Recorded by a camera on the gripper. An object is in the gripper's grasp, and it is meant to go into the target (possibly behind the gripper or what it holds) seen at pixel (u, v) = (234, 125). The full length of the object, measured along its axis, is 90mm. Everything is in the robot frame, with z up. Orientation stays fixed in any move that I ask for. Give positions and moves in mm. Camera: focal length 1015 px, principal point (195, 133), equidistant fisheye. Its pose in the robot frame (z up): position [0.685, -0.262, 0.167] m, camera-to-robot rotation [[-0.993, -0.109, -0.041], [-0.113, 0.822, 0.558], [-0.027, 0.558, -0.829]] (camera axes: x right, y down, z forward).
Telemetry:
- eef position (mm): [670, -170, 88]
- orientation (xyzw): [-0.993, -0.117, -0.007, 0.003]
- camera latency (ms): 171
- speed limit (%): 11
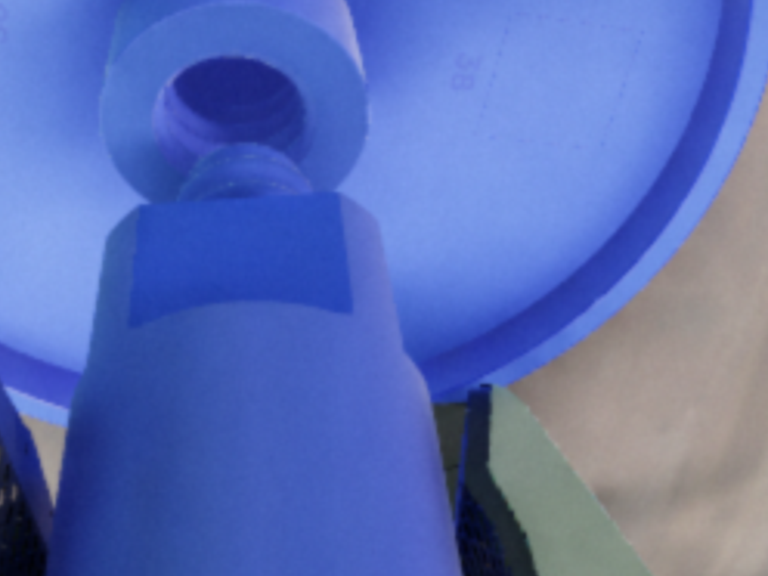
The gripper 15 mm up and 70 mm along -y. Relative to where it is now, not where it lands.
[0, -70, 15]
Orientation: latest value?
[-0.993, -0.117, -0.007, 0.003]
